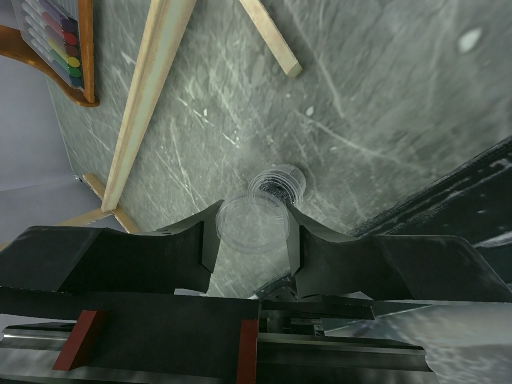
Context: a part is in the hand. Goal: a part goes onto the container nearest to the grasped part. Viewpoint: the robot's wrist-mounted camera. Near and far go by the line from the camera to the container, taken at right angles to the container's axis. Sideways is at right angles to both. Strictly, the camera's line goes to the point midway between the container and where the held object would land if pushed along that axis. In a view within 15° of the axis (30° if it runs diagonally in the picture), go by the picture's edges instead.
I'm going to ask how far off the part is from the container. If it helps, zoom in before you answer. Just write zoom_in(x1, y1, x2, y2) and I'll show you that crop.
zoom_in(210, 160, 320, 270)
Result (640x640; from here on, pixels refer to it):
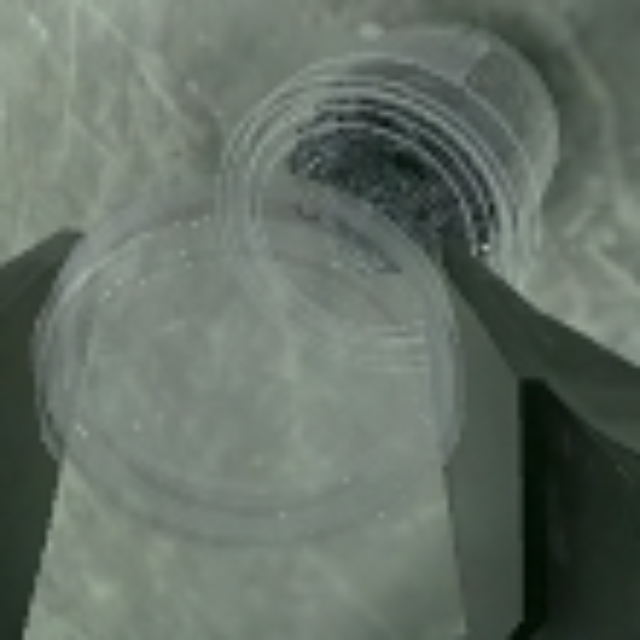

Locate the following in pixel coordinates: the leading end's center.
(250, 349)

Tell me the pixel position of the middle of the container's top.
(358, 233)

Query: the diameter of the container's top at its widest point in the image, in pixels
273

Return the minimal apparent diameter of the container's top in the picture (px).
223

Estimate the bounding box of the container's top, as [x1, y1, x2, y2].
[239, 105, 494, 348]

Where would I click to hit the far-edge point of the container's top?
(293, 313)

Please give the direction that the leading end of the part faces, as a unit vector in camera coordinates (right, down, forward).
[0.05, -0.47, 0.88]

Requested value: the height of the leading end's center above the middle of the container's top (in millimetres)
40

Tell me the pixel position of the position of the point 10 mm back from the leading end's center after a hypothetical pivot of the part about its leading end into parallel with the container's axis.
(217, 389)

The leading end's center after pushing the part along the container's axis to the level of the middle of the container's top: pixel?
(348, 231)

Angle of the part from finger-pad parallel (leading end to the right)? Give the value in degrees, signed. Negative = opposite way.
0
